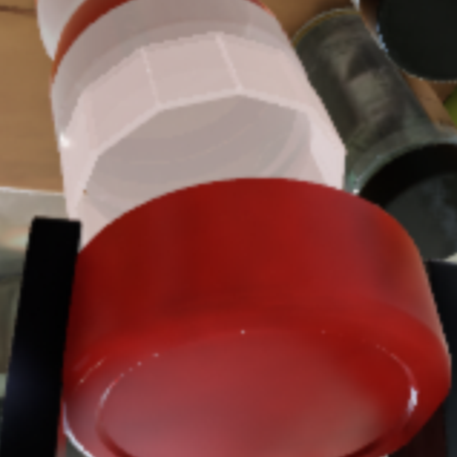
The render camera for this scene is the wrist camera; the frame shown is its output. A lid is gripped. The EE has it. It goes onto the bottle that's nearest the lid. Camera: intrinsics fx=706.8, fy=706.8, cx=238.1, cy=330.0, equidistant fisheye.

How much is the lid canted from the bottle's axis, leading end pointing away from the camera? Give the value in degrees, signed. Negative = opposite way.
5
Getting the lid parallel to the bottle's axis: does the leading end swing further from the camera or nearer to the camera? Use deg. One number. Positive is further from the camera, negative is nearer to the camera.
-5
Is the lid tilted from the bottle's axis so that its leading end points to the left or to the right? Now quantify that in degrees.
right, 9°
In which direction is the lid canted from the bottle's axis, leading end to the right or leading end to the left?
right
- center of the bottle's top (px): (211, 202)
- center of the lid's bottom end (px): (244, 309)
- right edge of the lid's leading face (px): (423, 277)
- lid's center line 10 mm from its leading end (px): (250, 365)
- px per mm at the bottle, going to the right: 5.9
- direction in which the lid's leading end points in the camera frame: [-0.08, -0.81, 0.58]
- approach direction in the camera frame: [-0.24, -0.82, 0.52]
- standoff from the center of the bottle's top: 22.3 mm
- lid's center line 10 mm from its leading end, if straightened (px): (262, 365)
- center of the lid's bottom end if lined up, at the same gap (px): (244, 308)
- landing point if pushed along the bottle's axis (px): (211, 203)
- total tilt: 10°
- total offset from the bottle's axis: 0.3 mm
